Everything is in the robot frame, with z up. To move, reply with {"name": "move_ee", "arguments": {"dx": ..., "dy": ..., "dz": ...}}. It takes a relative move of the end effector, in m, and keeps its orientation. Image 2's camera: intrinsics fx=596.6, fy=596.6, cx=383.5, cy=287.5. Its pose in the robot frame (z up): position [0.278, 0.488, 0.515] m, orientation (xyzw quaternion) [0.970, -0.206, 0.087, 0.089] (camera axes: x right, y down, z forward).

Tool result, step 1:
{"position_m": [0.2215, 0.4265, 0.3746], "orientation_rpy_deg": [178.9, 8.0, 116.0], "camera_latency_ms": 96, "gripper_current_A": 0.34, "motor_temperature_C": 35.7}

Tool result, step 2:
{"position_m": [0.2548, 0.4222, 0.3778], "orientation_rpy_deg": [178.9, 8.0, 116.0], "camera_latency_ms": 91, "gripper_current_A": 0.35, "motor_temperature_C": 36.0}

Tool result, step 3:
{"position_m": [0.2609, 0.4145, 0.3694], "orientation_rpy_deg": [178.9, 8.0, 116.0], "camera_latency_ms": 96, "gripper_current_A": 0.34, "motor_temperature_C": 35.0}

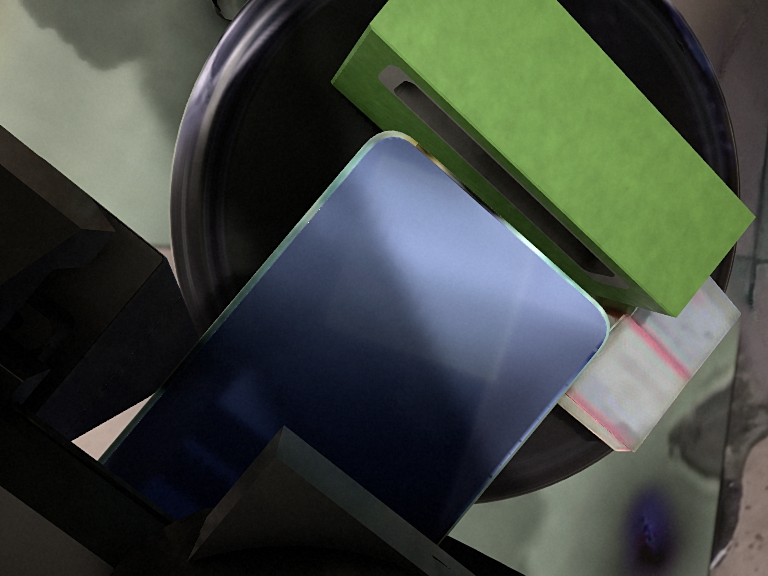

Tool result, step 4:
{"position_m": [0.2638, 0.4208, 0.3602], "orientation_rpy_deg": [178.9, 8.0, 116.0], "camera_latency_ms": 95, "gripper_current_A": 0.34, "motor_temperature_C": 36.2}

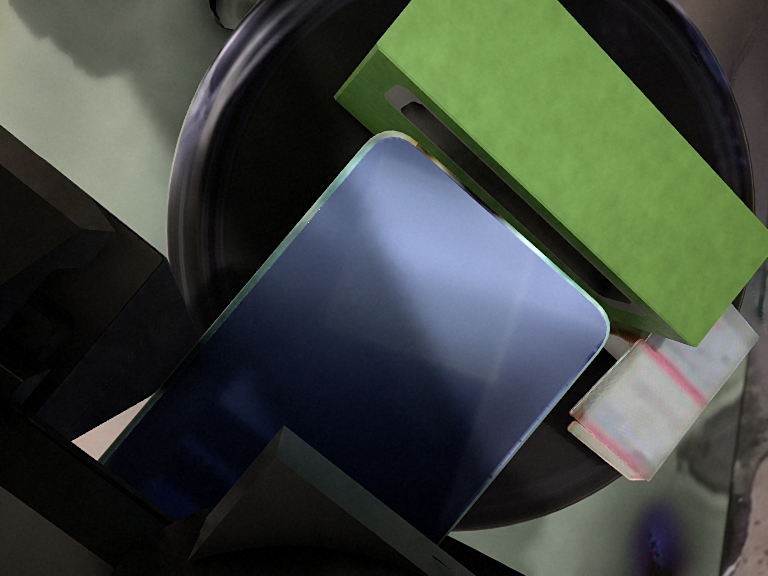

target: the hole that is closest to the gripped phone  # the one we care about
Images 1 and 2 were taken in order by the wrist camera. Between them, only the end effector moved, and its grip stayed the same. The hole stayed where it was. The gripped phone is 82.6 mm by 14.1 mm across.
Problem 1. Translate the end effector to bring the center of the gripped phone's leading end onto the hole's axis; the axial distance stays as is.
{"name": "move_ee", "arguments": {"dx": 0.0024, "dy": -0.0046, "dz": -0.0129}}

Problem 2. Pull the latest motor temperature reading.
36.2 C

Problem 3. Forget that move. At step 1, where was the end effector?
[0.2215, 0.4265, 0.3746]
